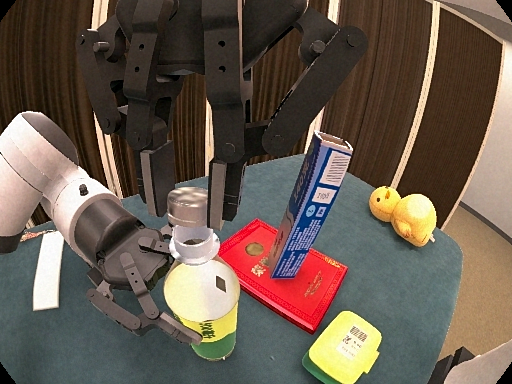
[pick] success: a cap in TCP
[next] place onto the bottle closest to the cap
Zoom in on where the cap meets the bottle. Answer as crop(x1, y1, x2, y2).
crop(140, 170, 240, 270)
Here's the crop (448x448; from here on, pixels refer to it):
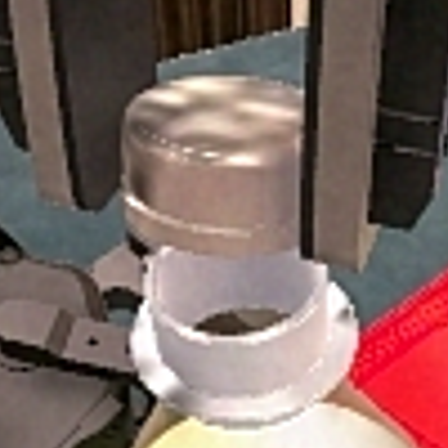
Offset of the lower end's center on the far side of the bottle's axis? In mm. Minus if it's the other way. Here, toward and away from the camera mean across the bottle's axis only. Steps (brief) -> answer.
Lower end at [230, 201], bottle at [235, 274]
Gap along the axis ≈ 10.3 mm
Pushed straight on, it lands at [236, 261]
Its miss has a component of 12.9 px away from the camera
Scale that way ≈ 5.12 px/mm
Offset = 12.9 / 5.12 = 2.5 mm
=> 2.5
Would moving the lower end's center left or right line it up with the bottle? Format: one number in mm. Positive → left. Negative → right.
0.4
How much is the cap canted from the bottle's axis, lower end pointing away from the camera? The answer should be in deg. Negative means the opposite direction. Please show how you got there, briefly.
If it were straight, the cap would be seen about 51° from end-on
It's seen about 62° from end-on
Its top leans 62 - 51 = 11° away from the camera, so its lower end points toward the camera
=> -11
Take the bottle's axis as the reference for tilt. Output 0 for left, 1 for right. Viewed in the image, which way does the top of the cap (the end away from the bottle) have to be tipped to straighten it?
0
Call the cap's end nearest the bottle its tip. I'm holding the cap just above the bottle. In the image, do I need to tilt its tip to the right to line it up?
Yes
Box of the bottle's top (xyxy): [142, 213, 327, 344]
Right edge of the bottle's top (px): [328, 264]
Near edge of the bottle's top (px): [243, 343]
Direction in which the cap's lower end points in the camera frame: [-0.15, 0.93, 0.34]
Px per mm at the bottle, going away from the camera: 5.2
